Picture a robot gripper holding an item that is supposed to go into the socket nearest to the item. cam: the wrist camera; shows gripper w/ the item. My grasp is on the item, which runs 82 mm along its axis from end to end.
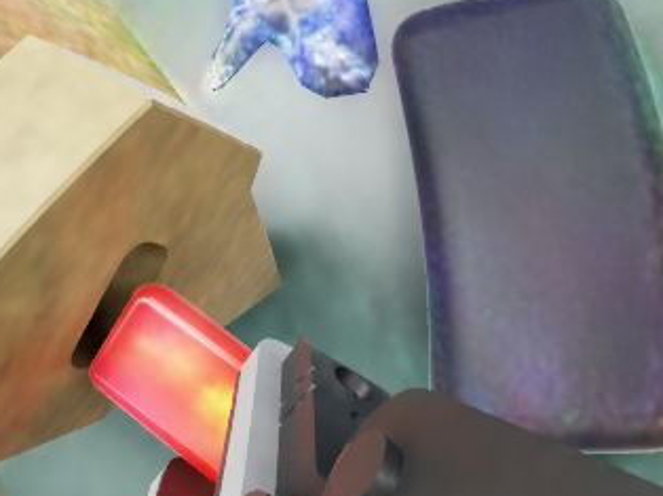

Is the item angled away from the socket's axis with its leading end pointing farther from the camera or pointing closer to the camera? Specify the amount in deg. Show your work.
If it were straight, the item would be seen about 66° from end-on
It's seen about 74° from end-on
Its rear end leans 74 - 66 = 8° farther from the camera, so its leading end points closer to the camera
Final answer: Closer, 8°

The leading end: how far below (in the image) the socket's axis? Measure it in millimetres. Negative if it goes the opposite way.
+2.8
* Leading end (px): (116, 327)
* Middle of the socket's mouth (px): (118, 309)
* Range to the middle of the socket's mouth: 10.1 cm
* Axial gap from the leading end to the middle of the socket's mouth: 2.2 mm
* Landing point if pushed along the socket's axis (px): (108, 319)
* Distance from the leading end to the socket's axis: 2.8 mm
